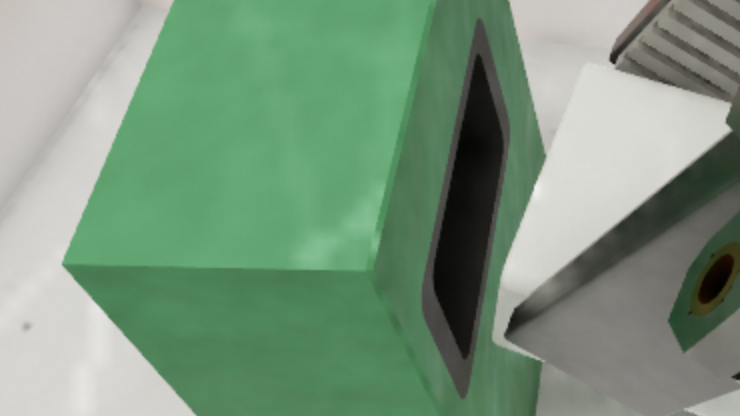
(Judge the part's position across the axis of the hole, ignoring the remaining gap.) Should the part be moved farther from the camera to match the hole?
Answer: No

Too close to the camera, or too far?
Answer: Too far.

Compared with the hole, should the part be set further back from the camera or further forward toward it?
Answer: Further forward

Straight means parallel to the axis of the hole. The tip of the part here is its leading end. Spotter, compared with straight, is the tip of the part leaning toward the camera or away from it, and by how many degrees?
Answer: Toward the camera, 6°

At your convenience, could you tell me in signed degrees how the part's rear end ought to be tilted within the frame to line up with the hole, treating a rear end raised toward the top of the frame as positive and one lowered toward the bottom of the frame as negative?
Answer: +17°

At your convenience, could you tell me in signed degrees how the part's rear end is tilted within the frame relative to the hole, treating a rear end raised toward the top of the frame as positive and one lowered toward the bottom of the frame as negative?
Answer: -17°

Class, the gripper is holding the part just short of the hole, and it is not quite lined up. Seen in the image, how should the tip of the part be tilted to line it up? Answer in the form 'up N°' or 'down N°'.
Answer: down 17°
